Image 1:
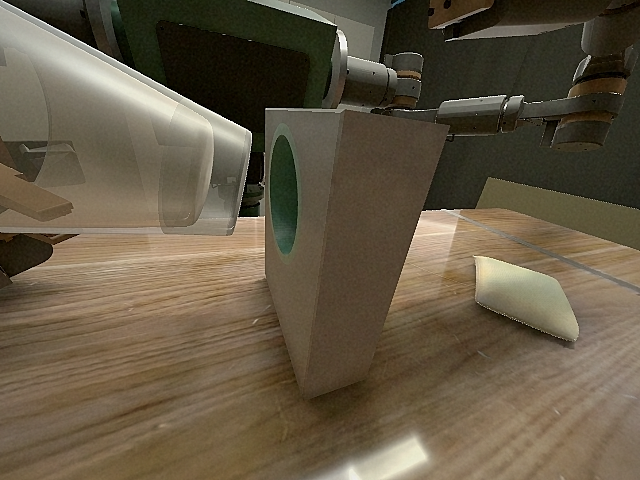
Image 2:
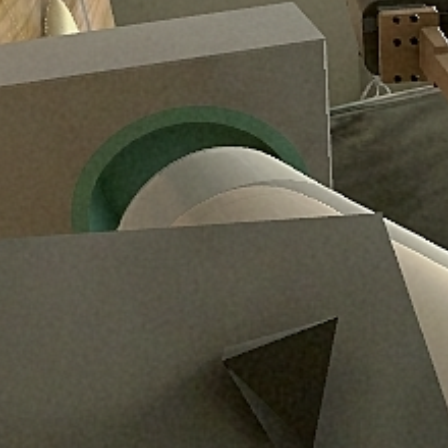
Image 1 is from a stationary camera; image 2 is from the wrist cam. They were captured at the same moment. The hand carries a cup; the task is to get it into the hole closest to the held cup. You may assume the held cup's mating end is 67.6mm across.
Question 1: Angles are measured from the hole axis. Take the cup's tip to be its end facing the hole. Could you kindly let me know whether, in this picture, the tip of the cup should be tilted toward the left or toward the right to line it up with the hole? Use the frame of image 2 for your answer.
The tip should be tilted toward the right.
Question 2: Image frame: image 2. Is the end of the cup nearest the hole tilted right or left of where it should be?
left
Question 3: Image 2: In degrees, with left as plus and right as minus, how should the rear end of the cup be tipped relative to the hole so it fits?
+13°
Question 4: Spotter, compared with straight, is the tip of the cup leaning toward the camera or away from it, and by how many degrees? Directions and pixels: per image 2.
Away from the camera, 6°
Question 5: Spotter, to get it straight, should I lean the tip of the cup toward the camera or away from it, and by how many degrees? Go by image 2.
Toward the camera, 6°
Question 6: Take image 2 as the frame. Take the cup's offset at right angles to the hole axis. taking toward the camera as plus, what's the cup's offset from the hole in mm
+6.9 mm
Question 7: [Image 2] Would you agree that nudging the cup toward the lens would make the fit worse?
Yes
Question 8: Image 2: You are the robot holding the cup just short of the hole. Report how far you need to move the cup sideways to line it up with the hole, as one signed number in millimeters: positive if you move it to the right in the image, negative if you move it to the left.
-5.1 mm
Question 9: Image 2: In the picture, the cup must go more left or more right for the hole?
More left
